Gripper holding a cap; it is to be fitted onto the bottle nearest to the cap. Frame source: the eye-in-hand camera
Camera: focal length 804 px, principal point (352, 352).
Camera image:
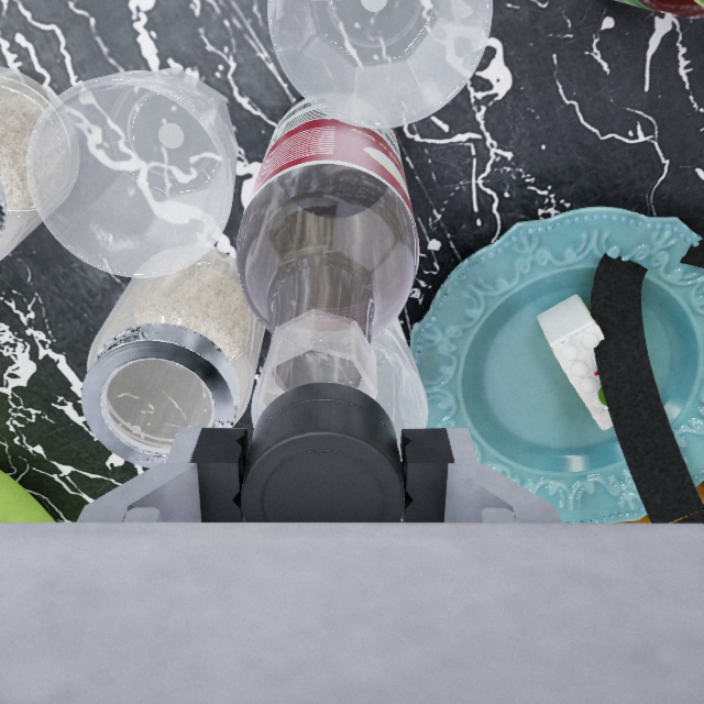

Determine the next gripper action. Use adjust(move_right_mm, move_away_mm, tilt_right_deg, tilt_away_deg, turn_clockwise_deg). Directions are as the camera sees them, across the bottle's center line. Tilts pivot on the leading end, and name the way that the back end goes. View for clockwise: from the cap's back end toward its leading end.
adjust(-2.5, -4.2, -1, 4, 0)
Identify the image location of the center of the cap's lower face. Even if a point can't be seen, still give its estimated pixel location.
(324, 446)
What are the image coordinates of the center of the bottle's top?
(317, 397)
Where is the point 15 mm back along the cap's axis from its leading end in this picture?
(323, 482)
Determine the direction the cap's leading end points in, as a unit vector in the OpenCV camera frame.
[-0.02, -0.40, 0.92]
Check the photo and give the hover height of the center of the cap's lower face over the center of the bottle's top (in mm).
14 mm
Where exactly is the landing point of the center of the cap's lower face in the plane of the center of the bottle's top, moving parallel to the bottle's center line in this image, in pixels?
(326, 412)
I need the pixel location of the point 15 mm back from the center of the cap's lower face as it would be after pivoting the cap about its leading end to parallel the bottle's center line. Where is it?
(322, 486)
